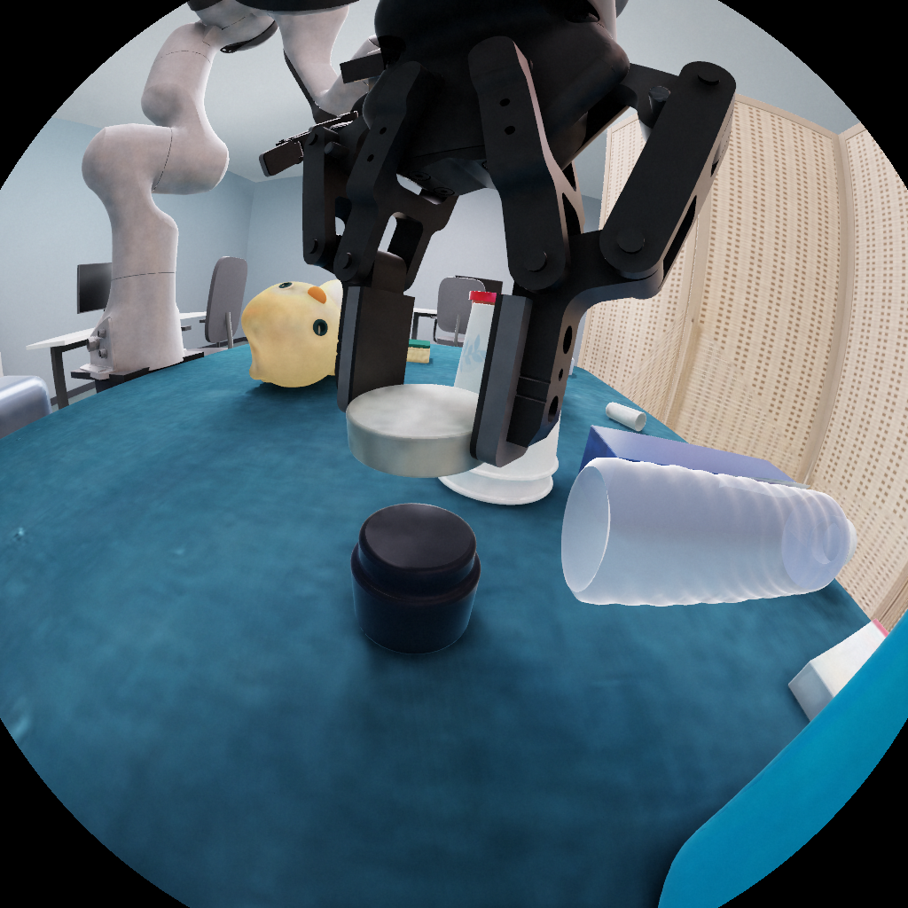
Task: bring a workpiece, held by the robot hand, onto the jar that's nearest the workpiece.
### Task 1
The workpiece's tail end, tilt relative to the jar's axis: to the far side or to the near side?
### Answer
Near side

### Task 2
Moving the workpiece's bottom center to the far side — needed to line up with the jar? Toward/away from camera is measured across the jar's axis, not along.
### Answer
No

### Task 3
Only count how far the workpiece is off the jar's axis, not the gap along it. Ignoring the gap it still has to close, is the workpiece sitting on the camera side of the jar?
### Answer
No

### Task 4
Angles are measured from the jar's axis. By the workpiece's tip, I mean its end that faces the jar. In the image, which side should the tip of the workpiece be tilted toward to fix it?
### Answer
Left
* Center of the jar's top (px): (418, 532)
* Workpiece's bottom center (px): (421, 440)
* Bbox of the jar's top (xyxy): [359, 501, 477, 572]
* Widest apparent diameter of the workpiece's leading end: 146 px
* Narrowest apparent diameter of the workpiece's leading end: 66 px
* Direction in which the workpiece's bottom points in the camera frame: [-0.06, 0.88, 0.47]
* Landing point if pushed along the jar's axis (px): (415, 519)
